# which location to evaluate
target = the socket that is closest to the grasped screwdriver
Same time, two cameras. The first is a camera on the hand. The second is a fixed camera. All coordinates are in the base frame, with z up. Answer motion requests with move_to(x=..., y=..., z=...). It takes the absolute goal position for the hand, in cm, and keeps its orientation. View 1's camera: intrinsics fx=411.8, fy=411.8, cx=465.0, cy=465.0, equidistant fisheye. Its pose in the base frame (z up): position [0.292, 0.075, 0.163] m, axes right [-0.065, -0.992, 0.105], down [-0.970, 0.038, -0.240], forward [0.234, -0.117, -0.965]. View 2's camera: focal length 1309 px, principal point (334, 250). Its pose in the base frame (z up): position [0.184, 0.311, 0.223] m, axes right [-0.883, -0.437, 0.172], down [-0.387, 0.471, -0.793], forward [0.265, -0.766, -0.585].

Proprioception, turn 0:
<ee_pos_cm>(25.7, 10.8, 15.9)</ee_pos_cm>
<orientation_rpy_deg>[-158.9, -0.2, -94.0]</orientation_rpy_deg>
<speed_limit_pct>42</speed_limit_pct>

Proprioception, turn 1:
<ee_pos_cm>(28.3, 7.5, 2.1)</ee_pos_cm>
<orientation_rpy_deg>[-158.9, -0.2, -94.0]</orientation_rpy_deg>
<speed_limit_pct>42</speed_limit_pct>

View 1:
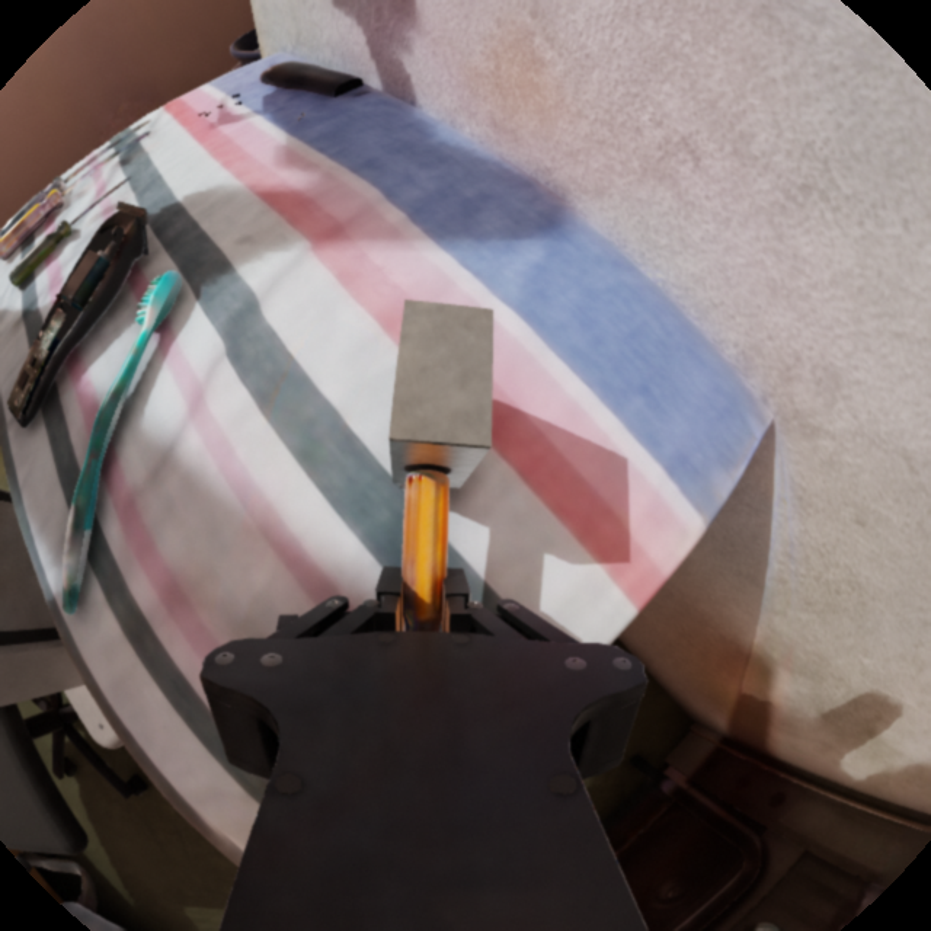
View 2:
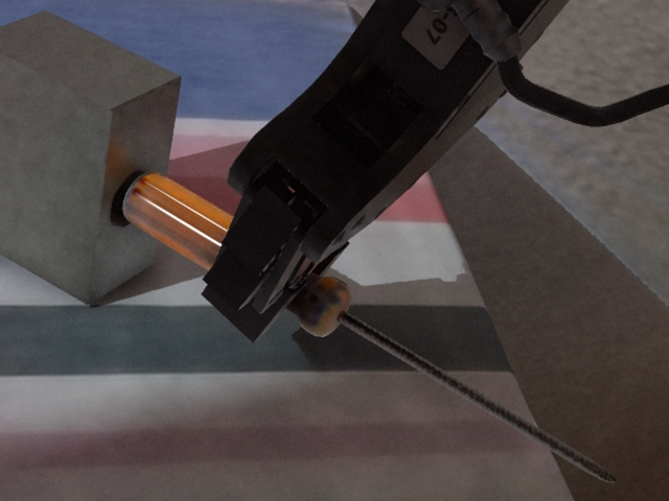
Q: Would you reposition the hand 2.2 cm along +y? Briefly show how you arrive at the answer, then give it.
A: Now at (28.3, 7.5, 2.1)
Move by (0.0, 2.2, 0.0)
x: 28.3 + 0.0 = 28.3
y: 7.5 + 2.2 = 9.7
z: 2.1 + 0.0 = 2.1
Answer: move_to(x=28.3, y=9.7, z=2.1)
